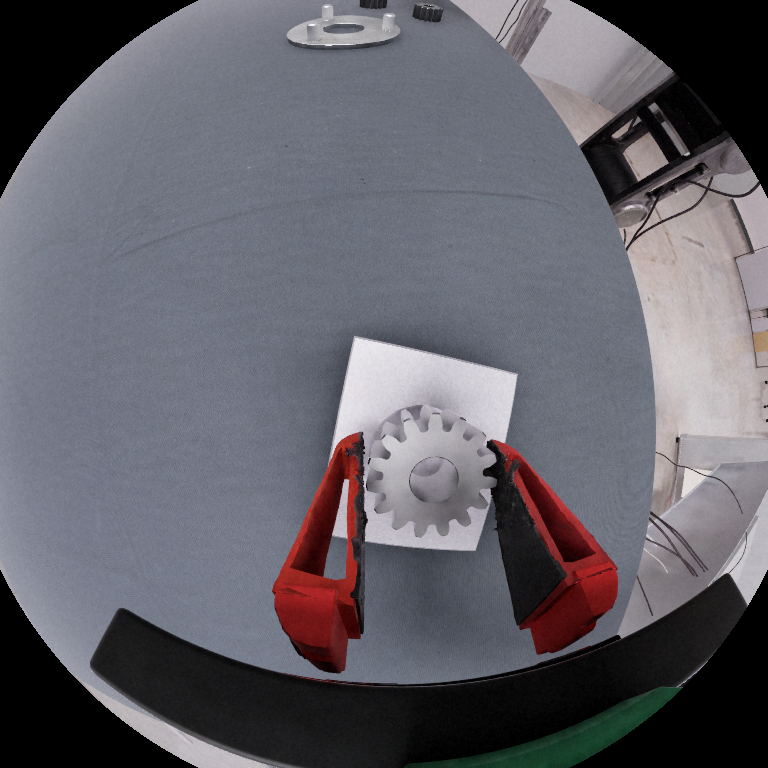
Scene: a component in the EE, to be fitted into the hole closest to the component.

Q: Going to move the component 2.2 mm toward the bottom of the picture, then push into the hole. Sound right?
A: Not yet. Swing the component's rear end 6° right and 3° toward the top of the picture, pivoting on its leading end. Then make that move, and push it straight in.
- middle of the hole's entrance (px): (419, 455)
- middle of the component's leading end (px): (424, 458)
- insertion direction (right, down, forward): [-0.09, 0.03, 1.00]
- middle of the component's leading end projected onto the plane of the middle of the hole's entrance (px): (416, 450)
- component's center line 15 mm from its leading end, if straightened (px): (434, 467)
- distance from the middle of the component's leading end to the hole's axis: 2.4 mm
